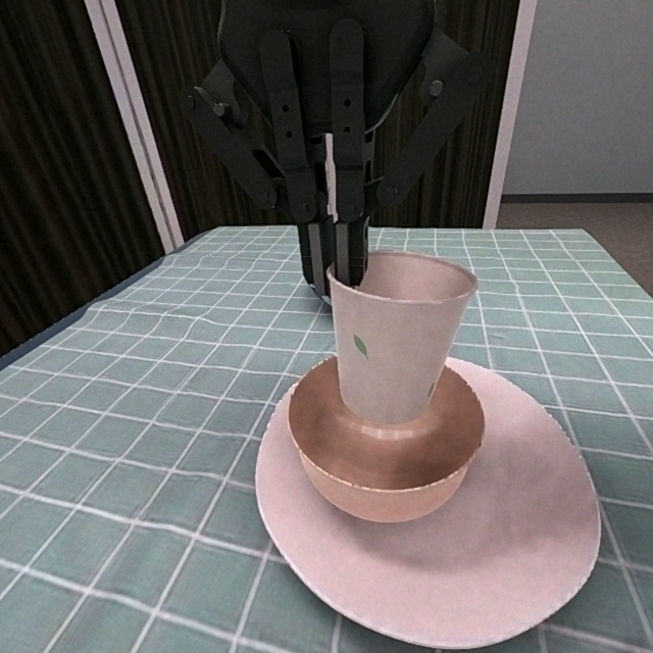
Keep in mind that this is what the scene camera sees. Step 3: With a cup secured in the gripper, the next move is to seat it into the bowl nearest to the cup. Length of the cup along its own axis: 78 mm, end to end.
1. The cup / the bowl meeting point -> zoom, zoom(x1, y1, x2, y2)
zoom(210, 190, 610, 590)
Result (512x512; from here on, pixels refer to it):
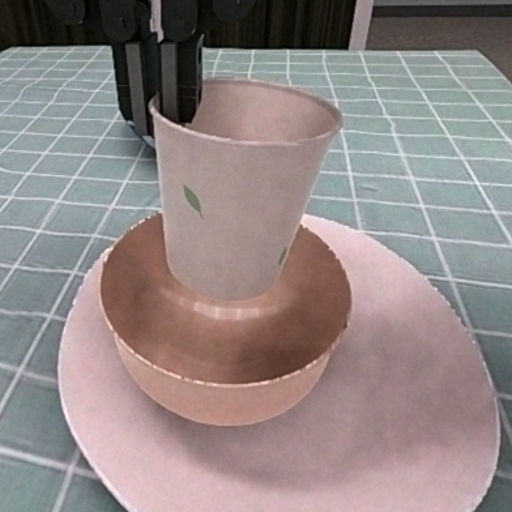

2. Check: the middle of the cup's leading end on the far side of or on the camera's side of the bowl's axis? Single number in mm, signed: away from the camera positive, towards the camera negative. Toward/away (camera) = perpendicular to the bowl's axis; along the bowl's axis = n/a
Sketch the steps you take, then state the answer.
Bottom at (222, 264), bowl at (219, 273)
Gap along the axis ≈ 7.0 mm
Pushed straight in, it lands at (221, 275)
Its miss has a component of 1.2 px towards the camera
Scale that way ≈ 1.52 px/mm
Offset = 1.2 / 1.52 = 0.8 mm
Final answer: -0.8

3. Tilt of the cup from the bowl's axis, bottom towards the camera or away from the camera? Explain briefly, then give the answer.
Bottom at (222, 264)
50 mm back along its center line: (234, 168)
If it were straight, that would be at (224, 173)
The difference has a component of 6.0 px away from the camera
At about 1.31 px/mm, that's 6.0 / 1.31 = 4.6 mm
Its top leans asin(4.6 / 50) = 5° that way, so its bottom points towards the camera
Final answer: towards

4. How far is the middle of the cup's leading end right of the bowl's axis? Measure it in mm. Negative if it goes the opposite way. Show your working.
Bottom at (222, 264), bowl at (219, 273)
Gap along the axis ≈ 7.0 mm
Pushed straight in, it lands at (221, 275)
Its miss has a component of 1.8 px right
Scale that way ≈ 2.14 px/mm
Offset = 1.8 / 2.14 = 0.8 mm
Final answer: 0.8
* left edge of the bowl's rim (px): (103, 267)
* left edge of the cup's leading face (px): (167, 257)
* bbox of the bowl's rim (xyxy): [100, 203, 347, 383]
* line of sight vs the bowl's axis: 45°
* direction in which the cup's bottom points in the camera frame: [-0.03, 0.88, 0.47]
